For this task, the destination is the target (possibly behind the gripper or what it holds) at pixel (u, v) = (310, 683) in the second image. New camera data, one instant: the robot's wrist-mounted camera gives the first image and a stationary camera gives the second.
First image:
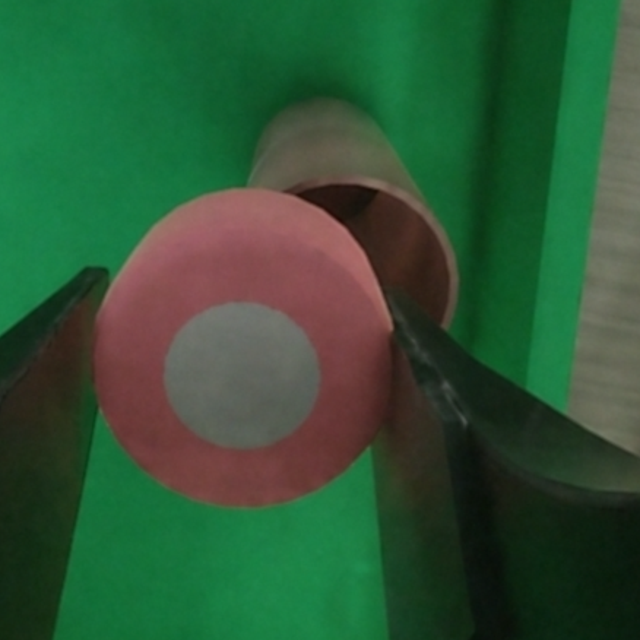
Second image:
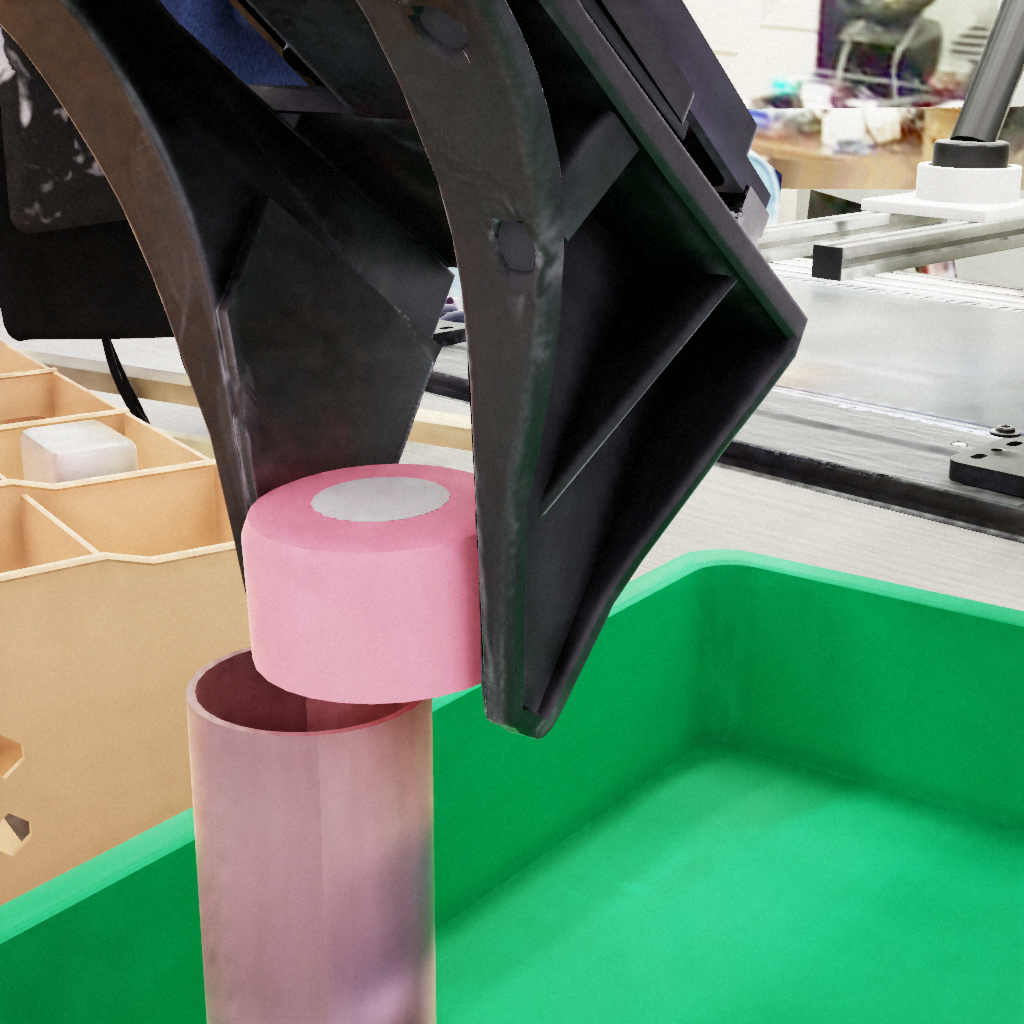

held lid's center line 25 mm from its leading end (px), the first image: (241, 376)
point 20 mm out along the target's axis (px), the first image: (348, 331)
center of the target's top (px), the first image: (341, 288)
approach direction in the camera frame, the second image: [0.00, 0.95, 0.30]
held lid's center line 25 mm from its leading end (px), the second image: (380, 498)
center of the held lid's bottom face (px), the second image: (389, 643)

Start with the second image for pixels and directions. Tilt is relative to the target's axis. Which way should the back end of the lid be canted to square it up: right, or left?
It should be canted right.

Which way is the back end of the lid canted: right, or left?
It's canted left.

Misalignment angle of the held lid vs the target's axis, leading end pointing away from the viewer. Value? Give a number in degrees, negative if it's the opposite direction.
2
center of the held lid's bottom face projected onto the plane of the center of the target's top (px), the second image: (391, 701)
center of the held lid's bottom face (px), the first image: (248, 318)

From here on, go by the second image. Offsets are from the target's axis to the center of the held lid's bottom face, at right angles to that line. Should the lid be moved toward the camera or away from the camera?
away from the camera

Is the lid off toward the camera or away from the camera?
toward the camera
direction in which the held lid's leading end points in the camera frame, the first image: [0.03, -0.21, 0.98]
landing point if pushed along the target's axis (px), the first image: (251, 297)
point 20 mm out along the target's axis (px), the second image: (305, 572)
